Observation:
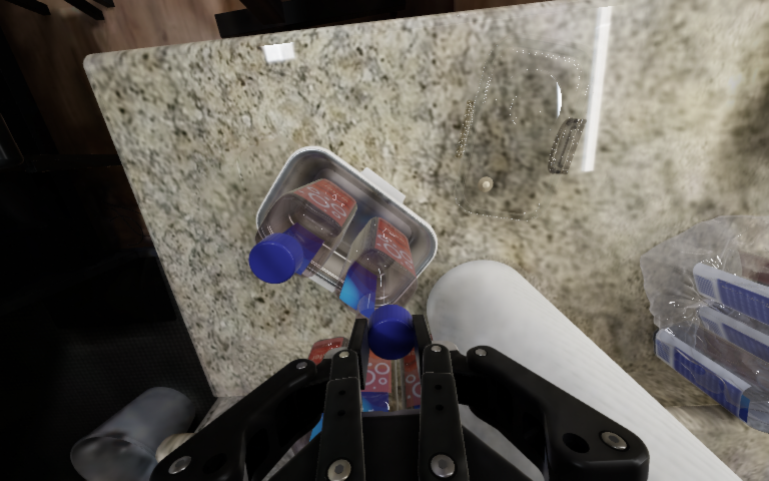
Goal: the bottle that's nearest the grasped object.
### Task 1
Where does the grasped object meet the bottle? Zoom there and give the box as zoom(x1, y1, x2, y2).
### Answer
zoom(310, 260, 450, 400)
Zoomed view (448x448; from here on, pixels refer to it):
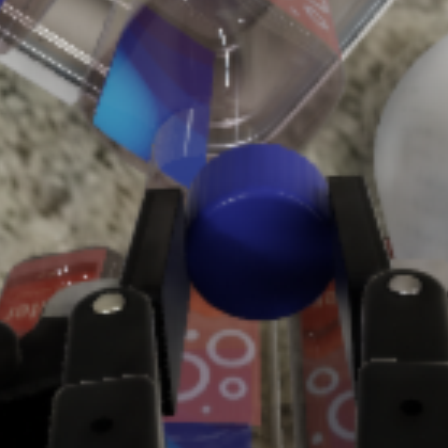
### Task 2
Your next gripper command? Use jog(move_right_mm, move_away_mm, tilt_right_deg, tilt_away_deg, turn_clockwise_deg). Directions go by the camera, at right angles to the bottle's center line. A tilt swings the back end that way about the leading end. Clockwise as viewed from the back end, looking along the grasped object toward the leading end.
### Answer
jog(-12.4, 3.9, 0, 3, 0)
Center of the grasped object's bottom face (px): (259, 209)
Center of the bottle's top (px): (201, 205)
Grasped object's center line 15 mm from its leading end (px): (260, 253)
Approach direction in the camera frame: [0.01, -0.32, 0.95]
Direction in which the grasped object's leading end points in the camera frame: [0.01, -0.27, 0.96]
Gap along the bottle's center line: 6 mm
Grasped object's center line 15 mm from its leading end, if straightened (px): (260, 257)
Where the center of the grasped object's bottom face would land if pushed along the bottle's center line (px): (258, 192)
